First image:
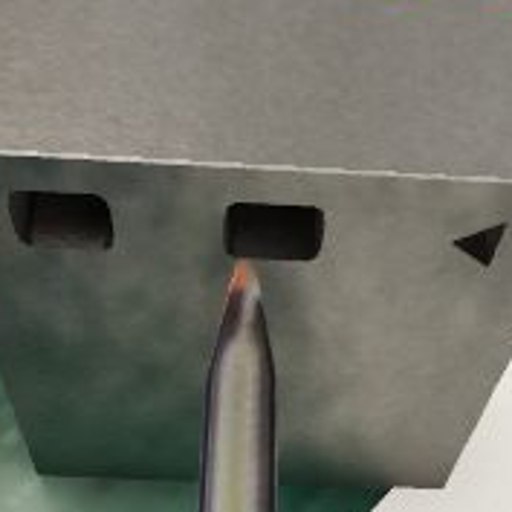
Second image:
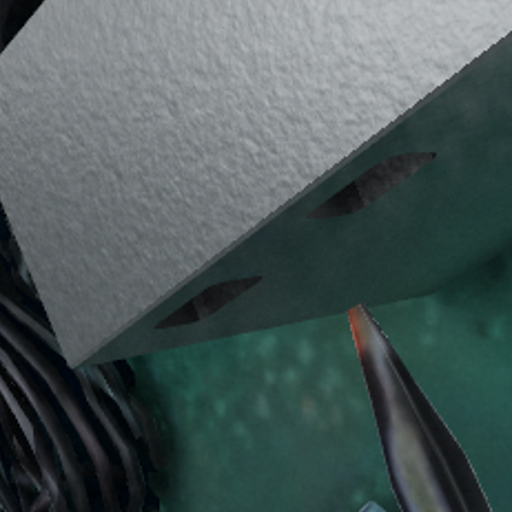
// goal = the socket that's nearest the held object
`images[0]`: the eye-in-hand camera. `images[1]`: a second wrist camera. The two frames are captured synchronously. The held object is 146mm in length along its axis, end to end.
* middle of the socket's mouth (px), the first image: [273, 233]
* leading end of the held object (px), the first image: [246, 263]
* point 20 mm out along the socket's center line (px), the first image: [271, 337]
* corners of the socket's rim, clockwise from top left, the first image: [224, 201], [328, 207], [319, 262], [223, 257]
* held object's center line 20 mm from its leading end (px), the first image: [241, 381]
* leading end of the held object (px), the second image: [355, 307]
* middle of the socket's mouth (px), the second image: [370, 186]
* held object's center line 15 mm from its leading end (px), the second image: [408, 426]
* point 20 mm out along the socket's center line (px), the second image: [438, 343]
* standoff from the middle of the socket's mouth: 12.6 mm
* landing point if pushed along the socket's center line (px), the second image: [312, 207]
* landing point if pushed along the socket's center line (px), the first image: [248, 197]
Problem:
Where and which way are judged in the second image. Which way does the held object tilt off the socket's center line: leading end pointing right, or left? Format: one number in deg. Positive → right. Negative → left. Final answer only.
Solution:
-1
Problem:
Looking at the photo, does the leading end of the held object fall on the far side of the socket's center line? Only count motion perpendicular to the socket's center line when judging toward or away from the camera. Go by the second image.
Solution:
no
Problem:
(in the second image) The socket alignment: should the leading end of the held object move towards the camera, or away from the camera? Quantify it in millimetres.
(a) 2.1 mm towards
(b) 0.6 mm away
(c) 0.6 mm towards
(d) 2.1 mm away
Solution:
d
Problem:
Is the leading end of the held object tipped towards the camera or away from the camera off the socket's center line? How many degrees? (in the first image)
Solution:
2° towards
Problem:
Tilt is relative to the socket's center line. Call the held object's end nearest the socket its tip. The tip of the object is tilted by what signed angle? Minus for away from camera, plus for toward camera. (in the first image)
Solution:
+2°
